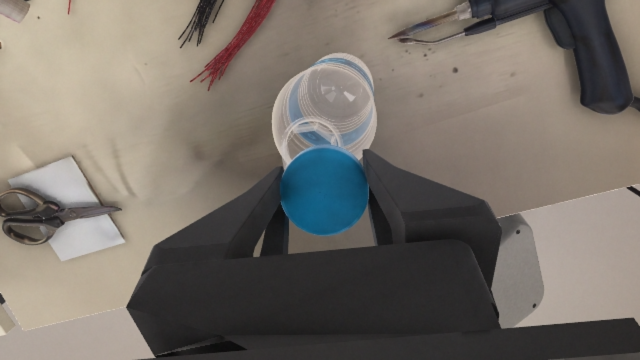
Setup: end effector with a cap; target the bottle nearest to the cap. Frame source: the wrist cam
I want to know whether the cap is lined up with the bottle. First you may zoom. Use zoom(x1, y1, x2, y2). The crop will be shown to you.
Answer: zoom(240, 60, 440, 260)
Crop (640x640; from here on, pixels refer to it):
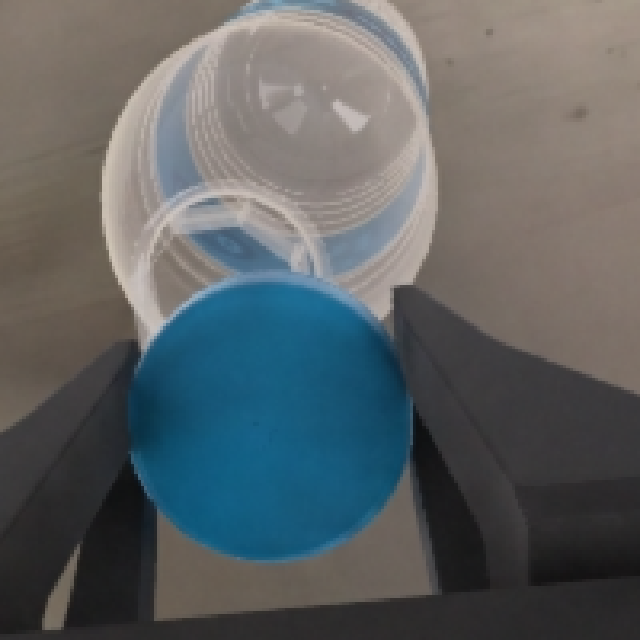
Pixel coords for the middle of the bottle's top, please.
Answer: [219, 305]
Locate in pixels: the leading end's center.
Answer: [273, 404]
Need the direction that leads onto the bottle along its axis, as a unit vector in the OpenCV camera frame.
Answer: [0.11, -0.35, 0.93]
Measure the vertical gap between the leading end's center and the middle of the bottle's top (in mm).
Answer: 33.0 mm
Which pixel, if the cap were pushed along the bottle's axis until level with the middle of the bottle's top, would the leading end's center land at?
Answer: [296, 320]
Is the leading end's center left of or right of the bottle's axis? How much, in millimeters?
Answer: Right, 11.2 mm
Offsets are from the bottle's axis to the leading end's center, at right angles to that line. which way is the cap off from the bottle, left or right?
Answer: right
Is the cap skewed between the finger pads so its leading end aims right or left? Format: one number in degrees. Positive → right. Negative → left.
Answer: 1
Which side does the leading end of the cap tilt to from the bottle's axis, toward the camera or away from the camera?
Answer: Away
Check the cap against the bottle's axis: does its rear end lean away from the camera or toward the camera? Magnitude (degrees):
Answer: Toward, 12°
